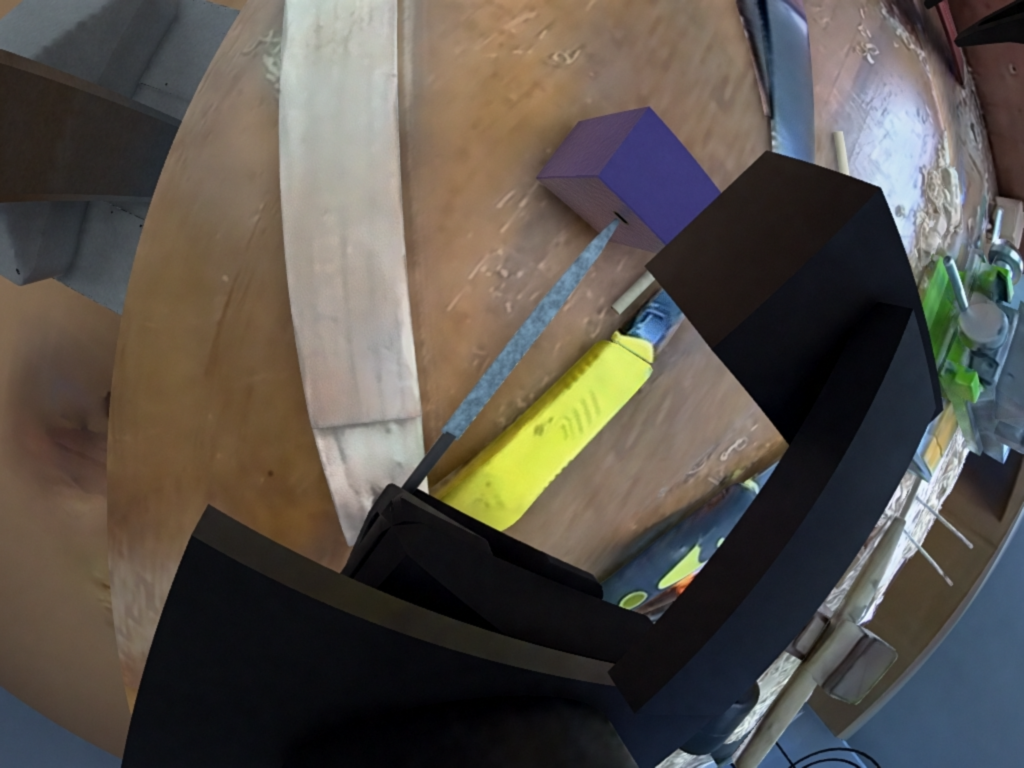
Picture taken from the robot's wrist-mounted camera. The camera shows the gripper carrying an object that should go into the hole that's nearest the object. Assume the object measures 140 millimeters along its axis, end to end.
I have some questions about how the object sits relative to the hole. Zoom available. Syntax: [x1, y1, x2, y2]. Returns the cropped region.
[540, 190, 670, 320]
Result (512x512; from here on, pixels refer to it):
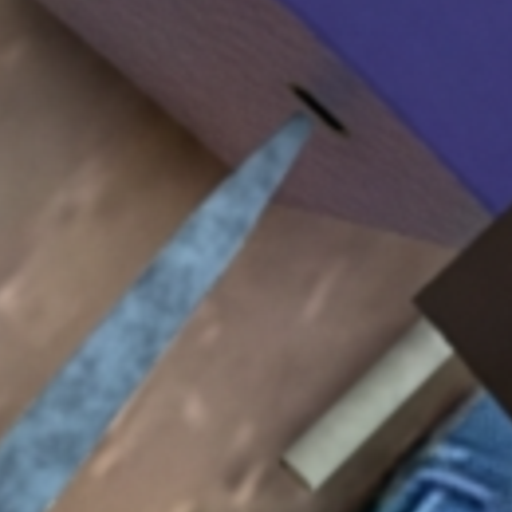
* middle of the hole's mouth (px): [319, 109]
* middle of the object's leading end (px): [306, 117]
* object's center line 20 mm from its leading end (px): [153, 310]
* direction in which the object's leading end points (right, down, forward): [0.61, -0.78, -0.12]
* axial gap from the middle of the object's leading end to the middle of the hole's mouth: 1.1 mm
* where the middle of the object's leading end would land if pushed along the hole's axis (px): [313, 107]
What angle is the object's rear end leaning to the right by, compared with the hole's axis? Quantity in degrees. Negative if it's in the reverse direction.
-3
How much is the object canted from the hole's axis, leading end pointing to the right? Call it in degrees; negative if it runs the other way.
3
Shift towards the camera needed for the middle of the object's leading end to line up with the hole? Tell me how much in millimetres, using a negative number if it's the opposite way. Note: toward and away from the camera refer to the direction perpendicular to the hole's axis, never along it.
0.3
